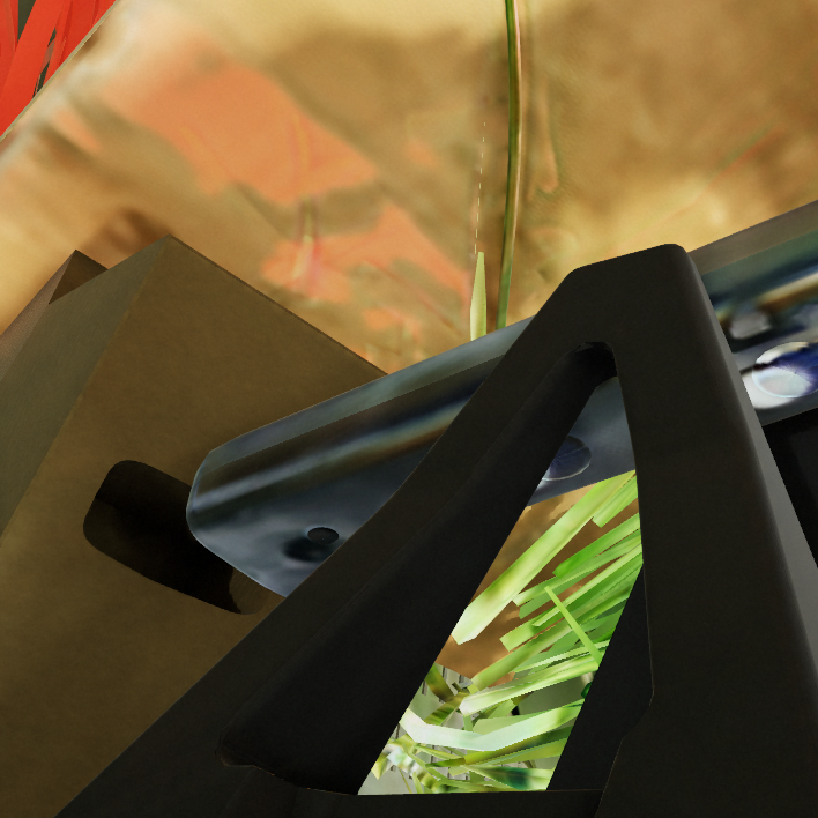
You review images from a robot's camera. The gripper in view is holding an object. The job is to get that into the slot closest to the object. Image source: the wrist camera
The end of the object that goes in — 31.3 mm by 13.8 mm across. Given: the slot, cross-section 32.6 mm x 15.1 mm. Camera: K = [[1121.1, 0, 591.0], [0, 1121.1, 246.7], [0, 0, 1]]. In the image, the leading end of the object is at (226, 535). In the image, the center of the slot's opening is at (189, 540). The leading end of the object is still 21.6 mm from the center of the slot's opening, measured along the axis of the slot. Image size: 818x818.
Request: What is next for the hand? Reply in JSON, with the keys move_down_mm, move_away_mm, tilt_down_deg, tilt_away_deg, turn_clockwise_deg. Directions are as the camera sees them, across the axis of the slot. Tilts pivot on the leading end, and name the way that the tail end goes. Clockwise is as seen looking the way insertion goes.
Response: {"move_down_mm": -0.2, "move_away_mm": 5.4, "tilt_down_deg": 4, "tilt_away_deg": -25, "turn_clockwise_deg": -1}

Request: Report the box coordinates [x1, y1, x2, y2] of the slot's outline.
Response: [85, 460, 283, 614]

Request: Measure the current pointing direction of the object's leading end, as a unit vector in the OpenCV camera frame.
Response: [-0.91, 0.31, 0.27]

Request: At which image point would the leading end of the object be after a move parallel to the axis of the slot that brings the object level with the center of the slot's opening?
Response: (155, 549)
